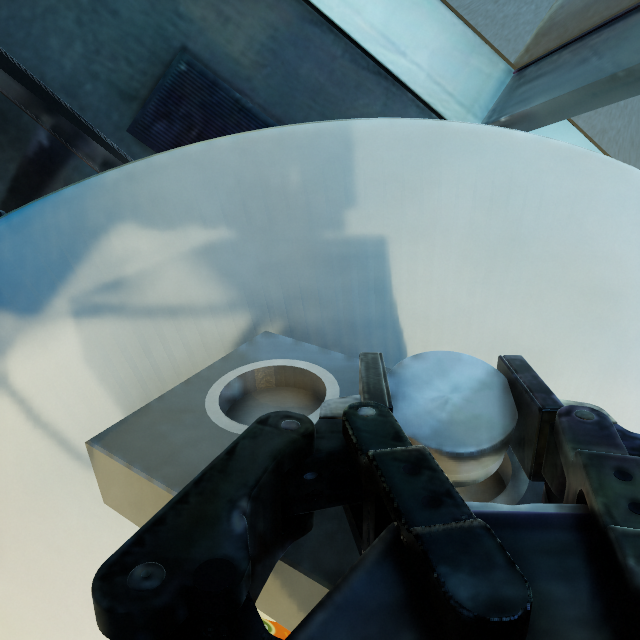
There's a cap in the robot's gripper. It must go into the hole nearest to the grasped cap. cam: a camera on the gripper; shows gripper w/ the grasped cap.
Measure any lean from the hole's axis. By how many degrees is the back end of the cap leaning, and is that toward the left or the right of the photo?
3.3°, toward the right.
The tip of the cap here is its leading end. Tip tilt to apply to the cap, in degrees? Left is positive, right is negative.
-3.3°
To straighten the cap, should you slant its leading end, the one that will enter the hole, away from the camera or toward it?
toward
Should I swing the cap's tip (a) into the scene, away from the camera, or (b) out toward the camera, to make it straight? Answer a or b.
b
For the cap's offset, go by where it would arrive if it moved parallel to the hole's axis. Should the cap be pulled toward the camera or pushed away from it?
pulled
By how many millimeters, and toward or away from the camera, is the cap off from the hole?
5.3 mm away from the camera.
